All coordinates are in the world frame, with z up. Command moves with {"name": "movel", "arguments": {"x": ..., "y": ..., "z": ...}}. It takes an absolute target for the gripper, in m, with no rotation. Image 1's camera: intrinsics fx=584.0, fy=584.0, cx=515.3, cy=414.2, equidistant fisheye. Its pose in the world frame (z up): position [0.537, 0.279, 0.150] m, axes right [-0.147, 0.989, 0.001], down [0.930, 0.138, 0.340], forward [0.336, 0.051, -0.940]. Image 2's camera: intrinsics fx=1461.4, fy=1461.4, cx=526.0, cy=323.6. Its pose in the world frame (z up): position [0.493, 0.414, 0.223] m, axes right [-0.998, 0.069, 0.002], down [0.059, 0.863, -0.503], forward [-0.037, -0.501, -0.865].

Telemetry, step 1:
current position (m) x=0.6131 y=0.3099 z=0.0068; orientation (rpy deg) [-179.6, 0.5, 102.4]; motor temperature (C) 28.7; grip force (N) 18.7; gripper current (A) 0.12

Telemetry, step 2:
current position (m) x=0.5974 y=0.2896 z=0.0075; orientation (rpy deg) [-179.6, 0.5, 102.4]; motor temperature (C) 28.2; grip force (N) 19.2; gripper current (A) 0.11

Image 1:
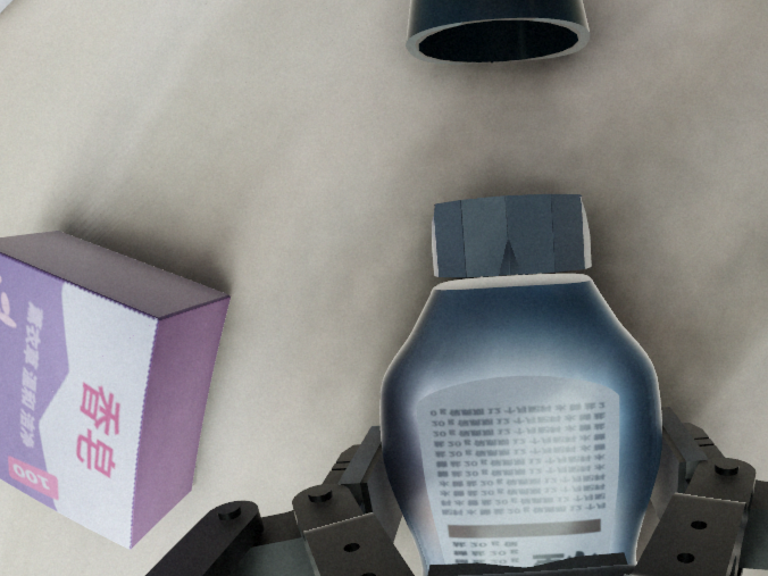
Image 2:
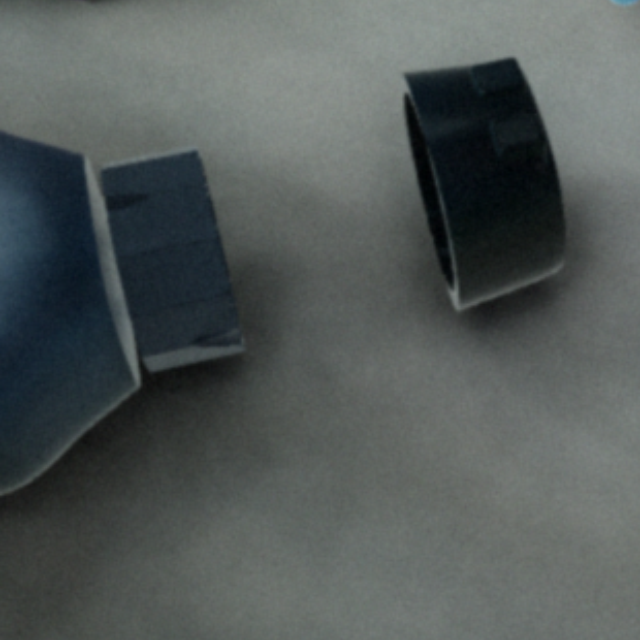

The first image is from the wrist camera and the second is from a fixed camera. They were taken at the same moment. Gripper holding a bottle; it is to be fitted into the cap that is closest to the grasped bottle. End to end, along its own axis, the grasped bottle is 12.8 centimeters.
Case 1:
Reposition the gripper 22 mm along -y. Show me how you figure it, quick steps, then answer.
Now at x=0.5974 y=0.2896 z=0.0075
Move by x=0.0000 y=-0.0220 z=0.0000
x: 0.5974 + 0.0000 = 0.5974
y: 0.2896 - 0.0220 = 0.2676
z: 0.0075 + 0.0000 = 0.0075
Final answer: {"name": "movel", "arguments": {"x": 0.5974, "y": 0.2676, "z": 0.0075}}
